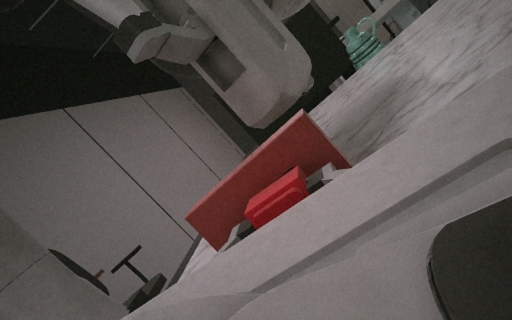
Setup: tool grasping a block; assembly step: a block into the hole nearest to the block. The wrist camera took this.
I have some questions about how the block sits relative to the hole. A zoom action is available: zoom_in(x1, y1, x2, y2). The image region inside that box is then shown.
zoom_in(220, 100, 410, 290)
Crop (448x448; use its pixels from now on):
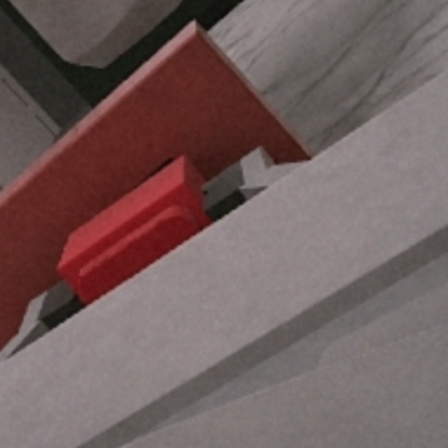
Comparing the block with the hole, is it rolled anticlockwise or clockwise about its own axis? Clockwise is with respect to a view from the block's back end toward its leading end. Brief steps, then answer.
Across its leading end, its midline runs from (112, 288) to (228, 210)
Matched to the hole, that would run from (116, 292) to (224, 206)
So it's rolled about 5° clockwise
=> clockwise
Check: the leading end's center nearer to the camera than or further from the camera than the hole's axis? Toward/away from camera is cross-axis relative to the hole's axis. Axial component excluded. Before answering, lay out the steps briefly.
Leading end at (169, 250), hole at (164, 255)
Gap along the axis ≈ 0.7 mm
Pushed straight in, it lands at (169, 249)
Its miss has a component of 6.6 px nearer to the camera
Scale that way ≈ 4.21 px/mm
Offset = 6.6 / 4.21 = 1.6 mm
=> nearer
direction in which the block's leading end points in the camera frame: [0.12, -0.26, 0.96]
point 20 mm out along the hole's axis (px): (163, 295)
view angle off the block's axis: 23°
